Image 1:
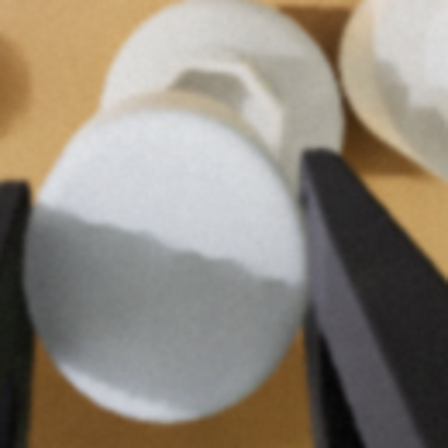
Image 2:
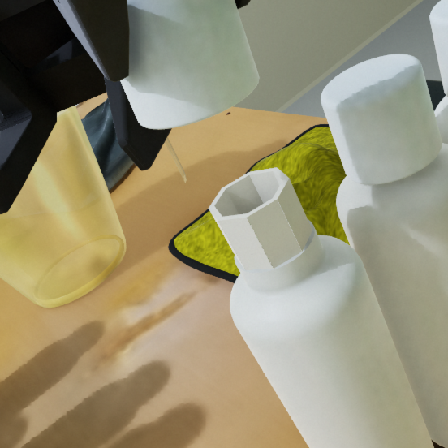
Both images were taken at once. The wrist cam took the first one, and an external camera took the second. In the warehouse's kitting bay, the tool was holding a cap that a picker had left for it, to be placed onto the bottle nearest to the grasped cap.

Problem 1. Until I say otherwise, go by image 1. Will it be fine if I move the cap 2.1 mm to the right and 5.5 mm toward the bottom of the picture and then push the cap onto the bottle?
No. That move goes the wrong way. Swing the cap's rear end 6° to the left, pivoting on its leading end. Shift the cap 2.1 mm to the right and 5.5 mm toward the top of the picture. Then push it straight on.
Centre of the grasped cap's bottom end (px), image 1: (167, 217)
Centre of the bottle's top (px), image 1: (205, 137)
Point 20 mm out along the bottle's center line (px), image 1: (192, 154)
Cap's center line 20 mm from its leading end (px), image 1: (167, 257)
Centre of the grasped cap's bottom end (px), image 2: (198, 99)
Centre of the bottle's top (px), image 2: (248, 192)
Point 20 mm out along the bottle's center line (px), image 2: (209, 114)
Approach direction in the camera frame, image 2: [0.37, 0.70, 0.61]
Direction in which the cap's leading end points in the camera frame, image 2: [0.29, 0.75, 0.60]
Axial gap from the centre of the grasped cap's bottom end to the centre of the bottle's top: 25.8 mm
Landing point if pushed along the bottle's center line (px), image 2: (251, 205)
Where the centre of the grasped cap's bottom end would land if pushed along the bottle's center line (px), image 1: (188, 183)
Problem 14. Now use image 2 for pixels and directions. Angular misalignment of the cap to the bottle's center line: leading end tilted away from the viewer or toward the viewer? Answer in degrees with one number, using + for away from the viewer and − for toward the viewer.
-1
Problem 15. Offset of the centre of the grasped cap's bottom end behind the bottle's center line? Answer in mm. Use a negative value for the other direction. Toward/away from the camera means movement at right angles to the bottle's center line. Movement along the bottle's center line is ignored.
-5.9
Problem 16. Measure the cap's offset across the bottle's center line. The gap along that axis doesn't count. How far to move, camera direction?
5.9 mm away from the camera.
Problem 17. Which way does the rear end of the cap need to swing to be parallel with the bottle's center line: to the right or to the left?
Left
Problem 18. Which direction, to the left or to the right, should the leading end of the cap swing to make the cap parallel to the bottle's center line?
Right
